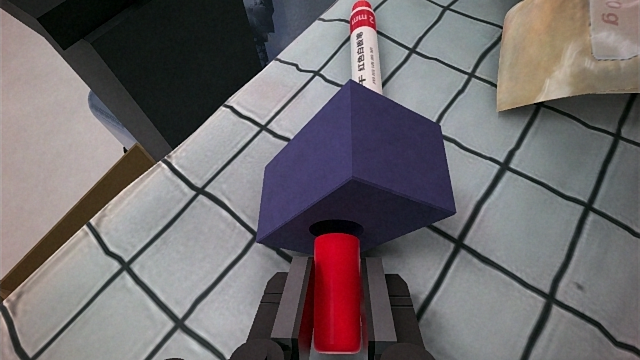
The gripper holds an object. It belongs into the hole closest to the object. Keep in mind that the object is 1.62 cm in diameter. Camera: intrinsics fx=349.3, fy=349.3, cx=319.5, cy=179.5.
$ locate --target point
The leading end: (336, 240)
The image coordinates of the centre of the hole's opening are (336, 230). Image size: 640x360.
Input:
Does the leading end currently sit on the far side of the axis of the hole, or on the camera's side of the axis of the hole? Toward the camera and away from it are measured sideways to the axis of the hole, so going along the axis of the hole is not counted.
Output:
Far side

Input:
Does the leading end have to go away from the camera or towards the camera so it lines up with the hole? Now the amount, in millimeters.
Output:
Towards, 7.1 mm

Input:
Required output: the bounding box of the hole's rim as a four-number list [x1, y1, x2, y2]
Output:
[308, 219, 364, 239]

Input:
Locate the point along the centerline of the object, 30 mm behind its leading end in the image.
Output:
(337, 329)

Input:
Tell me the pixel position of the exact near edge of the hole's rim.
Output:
(336, 219)

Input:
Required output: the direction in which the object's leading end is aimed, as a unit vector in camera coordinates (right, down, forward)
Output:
[0.02, -0.87, 0.49]

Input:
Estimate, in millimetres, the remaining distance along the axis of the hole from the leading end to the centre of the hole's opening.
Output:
1.3 mm

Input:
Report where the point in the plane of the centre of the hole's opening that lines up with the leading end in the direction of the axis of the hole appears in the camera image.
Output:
(336, 237)

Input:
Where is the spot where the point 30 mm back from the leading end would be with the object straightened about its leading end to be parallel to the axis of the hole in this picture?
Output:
(336, 329)
